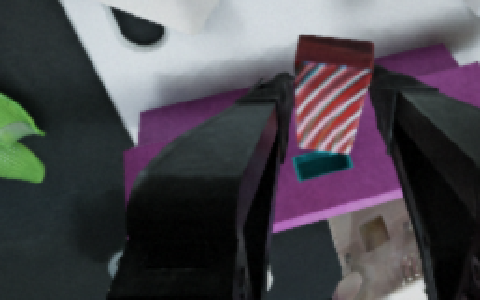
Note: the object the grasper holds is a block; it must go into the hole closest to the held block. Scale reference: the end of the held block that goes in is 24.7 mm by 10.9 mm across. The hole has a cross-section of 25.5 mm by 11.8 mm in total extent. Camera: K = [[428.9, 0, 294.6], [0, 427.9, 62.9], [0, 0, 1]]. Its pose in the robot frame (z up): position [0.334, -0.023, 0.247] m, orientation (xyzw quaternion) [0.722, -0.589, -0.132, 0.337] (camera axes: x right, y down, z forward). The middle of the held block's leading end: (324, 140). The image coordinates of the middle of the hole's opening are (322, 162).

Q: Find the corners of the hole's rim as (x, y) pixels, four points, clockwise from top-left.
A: (294, 157), (343, 144), (351, 166), (300, 180)
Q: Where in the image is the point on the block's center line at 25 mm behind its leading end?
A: (327, 117)
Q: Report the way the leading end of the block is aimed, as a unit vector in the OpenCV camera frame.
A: [0.01, 0.53, 0.85]
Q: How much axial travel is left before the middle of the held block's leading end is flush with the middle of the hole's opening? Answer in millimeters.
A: Hard to tell at this size: roughly 2 to 25 mm. A closer look would settle it.
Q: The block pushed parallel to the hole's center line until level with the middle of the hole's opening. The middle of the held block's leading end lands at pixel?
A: (323, 152)
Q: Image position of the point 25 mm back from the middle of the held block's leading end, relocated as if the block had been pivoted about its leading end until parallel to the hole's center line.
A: (325, 118)
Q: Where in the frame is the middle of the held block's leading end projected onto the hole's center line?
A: (323, 150)
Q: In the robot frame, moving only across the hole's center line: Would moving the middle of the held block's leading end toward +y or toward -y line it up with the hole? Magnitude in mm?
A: 1.2 mm +y
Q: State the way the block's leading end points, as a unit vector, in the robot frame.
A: [-0.90, -0.34, -0.29]
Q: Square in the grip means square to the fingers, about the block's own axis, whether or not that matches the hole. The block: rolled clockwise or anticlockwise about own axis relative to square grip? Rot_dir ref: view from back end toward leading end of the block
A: Clockwise
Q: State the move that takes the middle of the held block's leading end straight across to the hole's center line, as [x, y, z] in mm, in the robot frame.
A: [-2.0, 1.2, 4.6]
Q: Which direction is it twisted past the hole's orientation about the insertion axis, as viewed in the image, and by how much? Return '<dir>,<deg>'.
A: clockwise,22
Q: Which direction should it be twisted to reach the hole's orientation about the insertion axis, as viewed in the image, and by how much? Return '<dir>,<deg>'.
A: counterclockwise,22
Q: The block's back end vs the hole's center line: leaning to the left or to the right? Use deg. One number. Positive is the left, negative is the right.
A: -1
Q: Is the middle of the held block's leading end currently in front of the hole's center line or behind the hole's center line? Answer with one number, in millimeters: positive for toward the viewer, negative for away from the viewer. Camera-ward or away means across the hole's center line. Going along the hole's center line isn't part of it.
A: -5.1
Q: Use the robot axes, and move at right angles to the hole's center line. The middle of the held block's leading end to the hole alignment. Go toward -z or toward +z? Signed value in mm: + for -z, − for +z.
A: -4.6
